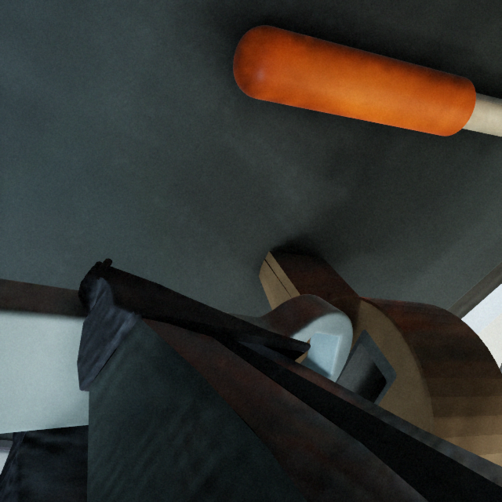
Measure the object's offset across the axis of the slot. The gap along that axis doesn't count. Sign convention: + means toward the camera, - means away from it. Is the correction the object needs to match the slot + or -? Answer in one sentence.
The correction is +.
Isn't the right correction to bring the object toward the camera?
Yes
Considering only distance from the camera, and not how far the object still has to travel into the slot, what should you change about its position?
Move it closer to the camera
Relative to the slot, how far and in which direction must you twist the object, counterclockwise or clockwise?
Twist it 12.6° clockwise.
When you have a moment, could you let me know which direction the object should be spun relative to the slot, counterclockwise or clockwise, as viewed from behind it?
Clockwise
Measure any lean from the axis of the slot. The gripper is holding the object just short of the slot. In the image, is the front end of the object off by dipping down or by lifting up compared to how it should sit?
up
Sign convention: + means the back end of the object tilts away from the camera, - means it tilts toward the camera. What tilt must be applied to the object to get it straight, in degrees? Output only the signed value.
+26.7
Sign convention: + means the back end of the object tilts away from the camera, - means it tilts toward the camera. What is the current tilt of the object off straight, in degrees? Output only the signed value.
-26.7
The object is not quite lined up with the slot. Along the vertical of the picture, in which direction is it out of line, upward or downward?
Upward
